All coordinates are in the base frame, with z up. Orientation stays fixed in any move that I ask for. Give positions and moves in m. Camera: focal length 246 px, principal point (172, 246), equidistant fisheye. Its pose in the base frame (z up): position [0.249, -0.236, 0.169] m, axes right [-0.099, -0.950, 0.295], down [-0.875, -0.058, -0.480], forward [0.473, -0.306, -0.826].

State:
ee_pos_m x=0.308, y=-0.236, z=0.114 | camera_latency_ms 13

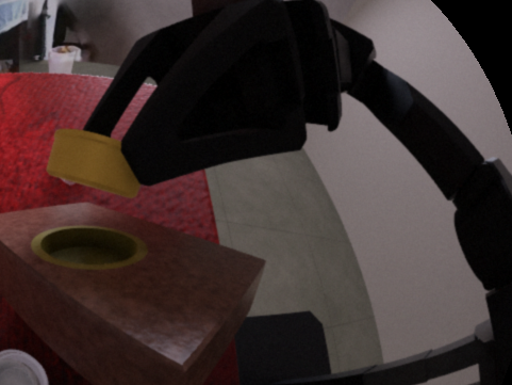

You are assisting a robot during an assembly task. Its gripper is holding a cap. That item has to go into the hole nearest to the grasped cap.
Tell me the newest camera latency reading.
13 ms
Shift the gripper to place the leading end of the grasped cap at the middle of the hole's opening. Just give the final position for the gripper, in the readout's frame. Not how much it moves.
x=0.295, y=-0.237, z=0.101
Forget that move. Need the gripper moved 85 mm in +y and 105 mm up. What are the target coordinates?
x=0.308, y=-0.151, z=0.219
